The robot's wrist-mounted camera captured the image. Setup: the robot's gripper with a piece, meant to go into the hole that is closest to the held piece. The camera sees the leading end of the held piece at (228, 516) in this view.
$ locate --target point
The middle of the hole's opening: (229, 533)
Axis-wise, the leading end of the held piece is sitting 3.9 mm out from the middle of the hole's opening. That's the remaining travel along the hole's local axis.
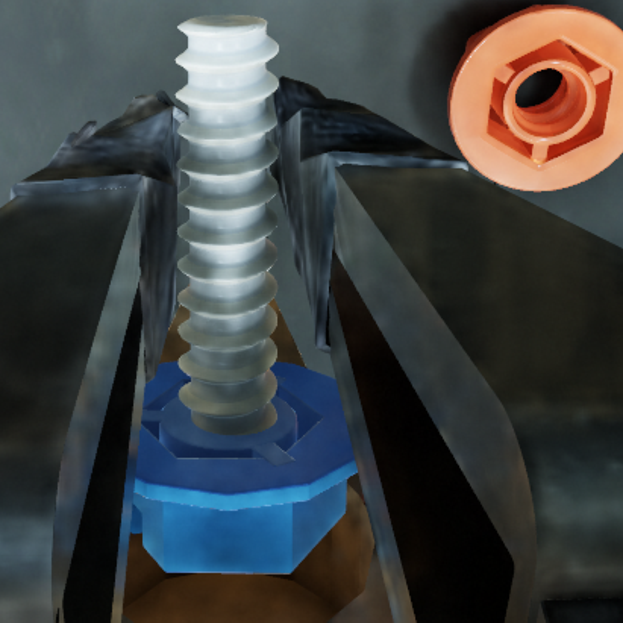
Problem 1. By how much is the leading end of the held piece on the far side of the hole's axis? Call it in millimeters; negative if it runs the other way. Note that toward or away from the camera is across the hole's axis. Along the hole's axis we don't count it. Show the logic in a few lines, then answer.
Leading end at (228, 516), hole at (229, 533)
Gap along the axis ≈ 3.9 mm
Pushed straight in, it lands at (228, 542)
Its miss has a component of 9.3 px towards the camera
Scale that way ≈ 5.95 px/mm
Offset = 9.3 / 5.95 = 1.6 mm
Final answer: -1.6
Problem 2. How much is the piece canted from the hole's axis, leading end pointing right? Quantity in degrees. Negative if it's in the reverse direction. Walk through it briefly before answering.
Leading end at (228, 516)
50 mm back along its center line: (227, 110)
If it were straight, that would be at (227, 137)
The difference has a component of 0.7 px left
At about 9.16 px/mm, that's 0.7 / 9.16 = 0.1 mm
Its rear end leans asin(0.1 / 50) = 0° that way
Final answer: 0
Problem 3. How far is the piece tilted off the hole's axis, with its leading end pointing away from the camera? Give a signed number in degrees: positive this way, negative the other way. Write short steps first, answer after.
If it were straight, the piece would be seen about 49° from end-on
It's seen about 59° from end-on
Its rear end leans 59 - 49 = 10° away from the camera, so its leading end points towards the camera
Final answer: -10
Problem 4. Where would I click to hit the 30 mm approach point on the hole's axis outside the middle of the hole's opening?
(229, 322)
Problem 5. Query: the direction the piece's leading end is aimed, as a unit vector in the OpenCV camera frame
[0.01, 0.98, 0.18]
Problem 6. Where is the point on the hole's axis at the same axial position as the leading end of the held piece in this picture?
(229, 507)
